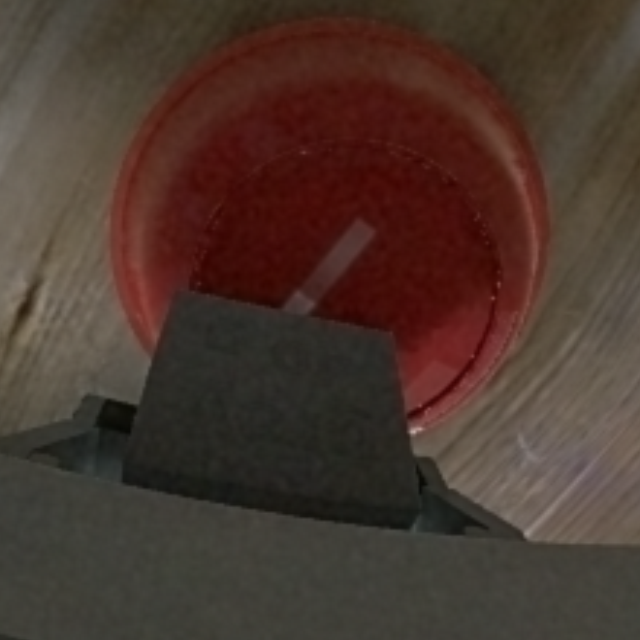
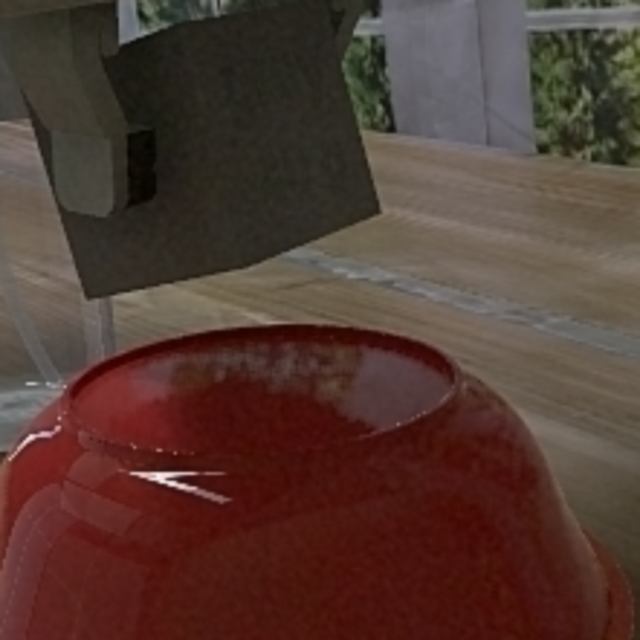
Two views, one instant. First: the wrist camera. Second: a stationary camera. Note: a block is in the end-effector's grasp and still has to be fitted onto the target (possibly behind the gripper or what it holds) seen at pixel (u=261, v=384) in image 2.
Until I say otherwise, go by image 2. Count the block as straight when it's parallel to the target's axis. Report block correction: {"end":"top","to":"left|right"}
{"end":"top","to":"right"}
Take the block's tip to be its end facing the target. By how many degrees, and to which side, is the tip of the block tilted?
12.1° to the right
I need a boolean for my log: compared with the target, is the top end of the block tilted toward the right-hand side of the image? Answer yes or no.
no
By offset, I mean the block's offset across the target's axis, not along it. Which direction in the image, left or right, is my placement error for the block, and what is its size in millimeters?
Left, 4.1 mm
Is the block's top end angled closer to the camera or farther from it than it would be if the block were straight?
It's angled farther from the camera.
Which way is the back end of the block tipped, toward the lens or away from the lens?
Away from the lens
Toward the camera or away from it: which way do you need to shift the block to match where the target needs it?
Toward
